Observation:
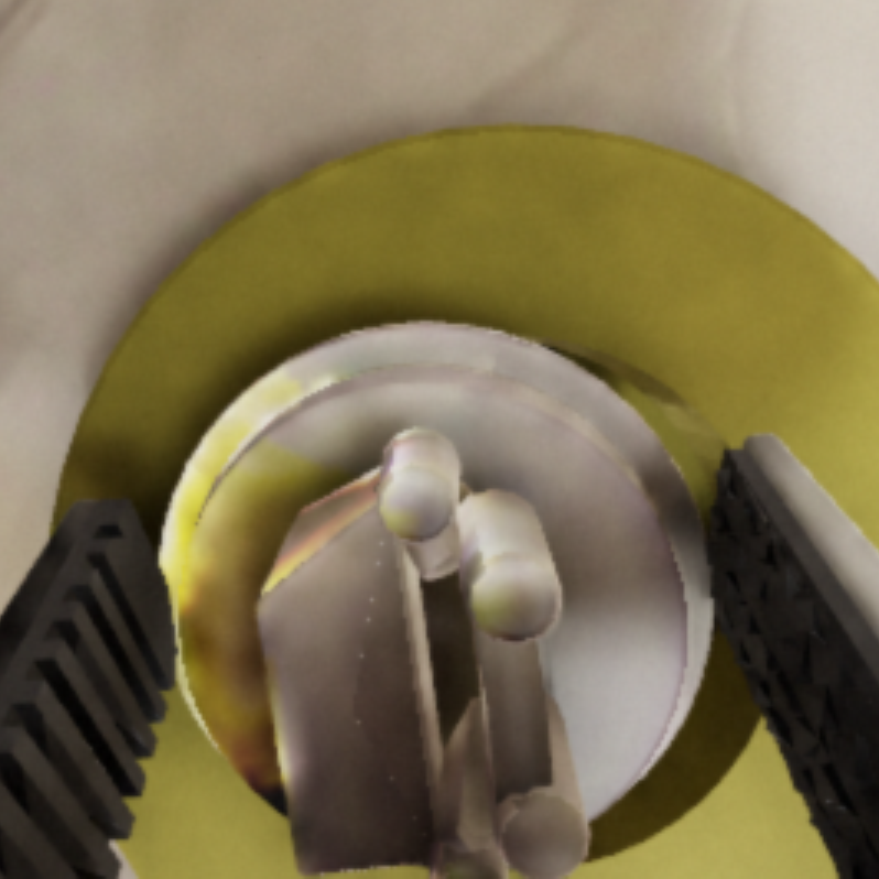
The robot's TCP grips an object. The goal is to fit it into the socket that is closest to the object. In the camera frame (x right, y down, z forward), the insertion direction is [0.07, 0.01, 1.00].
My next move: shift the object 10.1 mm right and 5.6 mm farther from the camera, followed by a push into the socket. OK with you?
No. Swing the object's tail end 2° right and 6° closer to the camera, pivoting on its leading end. Then make that move, and slide it straight in.
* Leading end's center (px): (426, 585)
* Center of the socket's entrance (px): (508, 601)
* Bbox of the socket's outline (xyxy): [247, 337, 782, 870]
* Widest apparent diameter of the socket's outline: 545 px
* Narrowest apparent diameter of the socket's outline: 527 px
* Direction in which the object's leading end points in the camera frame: [0.09, -0.10, 0.99]
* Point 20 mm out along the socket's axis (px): (532, 669)
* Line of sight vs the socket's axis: 20°
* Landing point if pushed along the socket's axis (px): (426, 572)
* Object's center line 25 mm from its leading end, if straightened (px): (428, 676)
